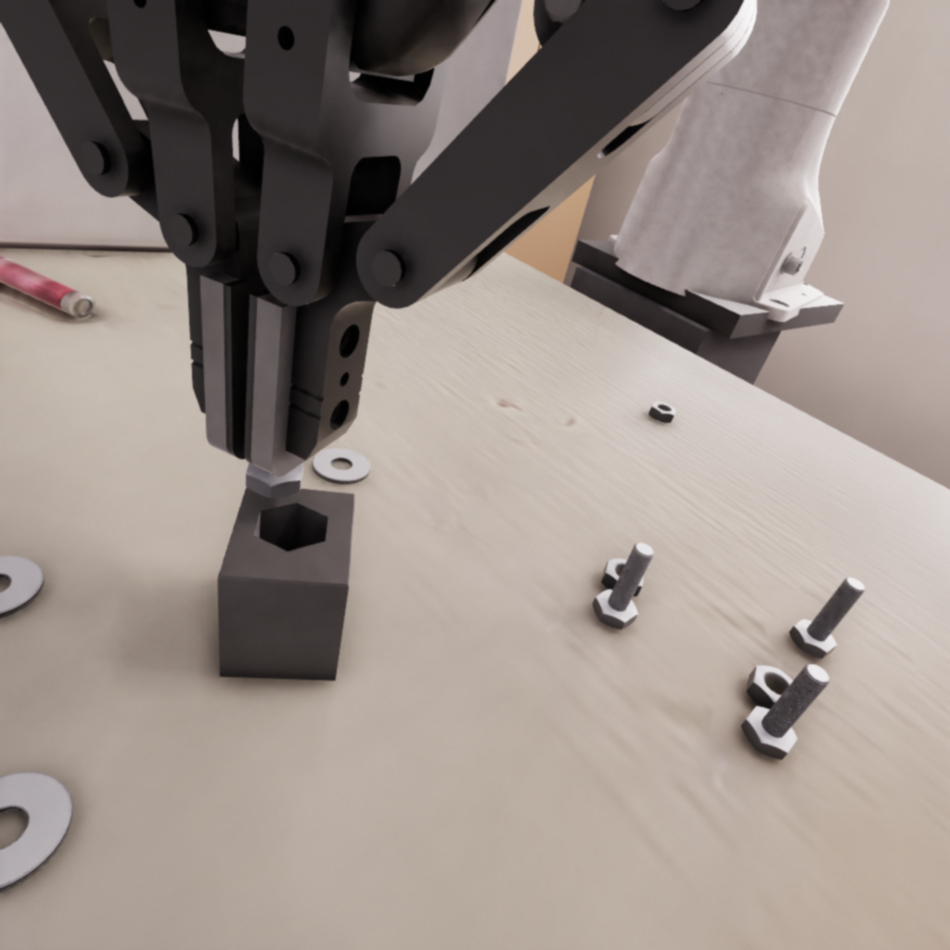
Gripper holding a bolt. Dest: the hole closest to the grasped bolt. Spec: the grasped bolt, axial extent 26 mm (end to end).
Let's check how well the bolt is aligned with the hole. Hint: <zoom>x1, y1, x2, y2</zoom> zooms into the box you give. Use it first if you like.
<zoom>180, 450, 390, 660</zoom>
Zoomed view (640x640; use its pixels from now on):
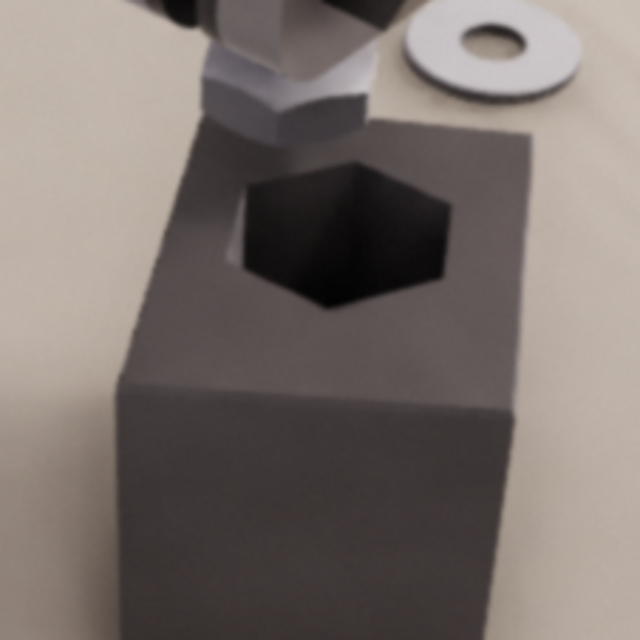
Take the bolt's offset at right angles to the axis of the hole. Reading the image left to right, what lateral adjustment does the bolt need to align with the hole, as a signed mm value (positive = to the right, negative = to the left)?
+4 mm
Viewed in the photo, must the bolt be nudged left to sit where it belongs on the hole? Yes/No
No
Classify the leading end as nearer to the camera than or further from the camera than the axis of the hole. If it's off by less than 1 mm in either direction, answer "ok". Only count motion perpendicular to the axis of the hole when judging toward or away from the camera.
Further
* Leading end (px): x=290, y=96
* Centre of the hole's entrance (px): x=342, y=231
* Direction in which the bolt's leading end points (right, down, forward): [-0.22, 0.80, 0.57]
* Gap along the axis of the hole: 8 mm
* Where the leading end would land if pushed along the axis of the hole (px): x=287, y=174
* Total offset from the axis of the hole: 8 mm
